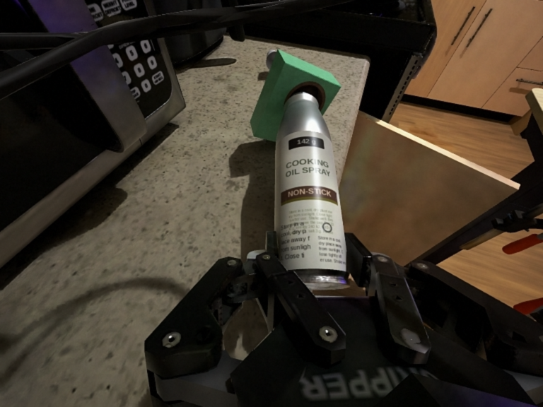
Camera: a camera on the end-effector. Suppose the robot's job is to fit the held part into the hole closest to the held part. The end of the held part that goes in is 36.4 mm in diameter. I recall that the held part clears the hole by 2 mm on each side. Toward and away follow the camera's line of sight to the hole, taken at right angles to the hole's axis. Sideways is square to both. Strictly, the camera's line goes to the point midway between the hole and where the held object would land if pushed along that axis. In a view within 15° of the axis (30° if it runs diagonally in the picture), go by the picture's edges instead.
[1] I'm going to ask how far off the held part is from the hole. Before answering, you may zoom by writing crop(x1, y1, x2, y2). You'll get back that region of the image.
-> crop(220, 30, 420, 230)
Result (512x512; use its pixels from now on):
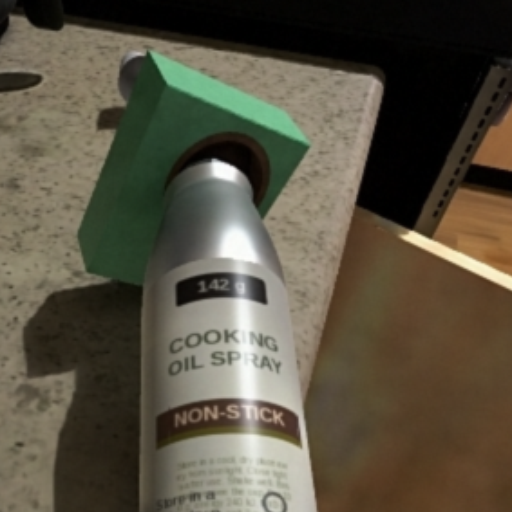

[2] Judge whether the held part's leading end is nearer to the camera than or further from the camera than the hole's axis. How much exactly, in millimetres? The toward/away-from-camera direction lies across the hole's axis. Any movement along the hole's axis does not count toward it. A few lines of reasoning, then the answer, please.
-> Leading end at x=206, y=184, hole at x=217, y=188
Gap along the axis ≈ 4.2 mm
Pushed straight in, it lands at x=203, y=179
Its miss has a component of 15.7 px nearer to the camera
Scale that way ≈ 2.02 px/mm
Offset = 15.7 / 2.02 = 7.8 mm
Answer: Nearer, 7.8 mm

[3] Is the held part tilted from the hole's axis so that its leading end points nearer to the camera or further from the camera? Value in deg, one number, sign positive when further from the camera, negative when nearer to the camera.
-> -2

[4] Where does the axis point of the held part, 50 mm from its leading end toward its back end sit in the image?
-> x=212, y=275

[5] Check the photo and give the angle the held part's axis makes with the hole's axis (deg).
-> 15 degrees
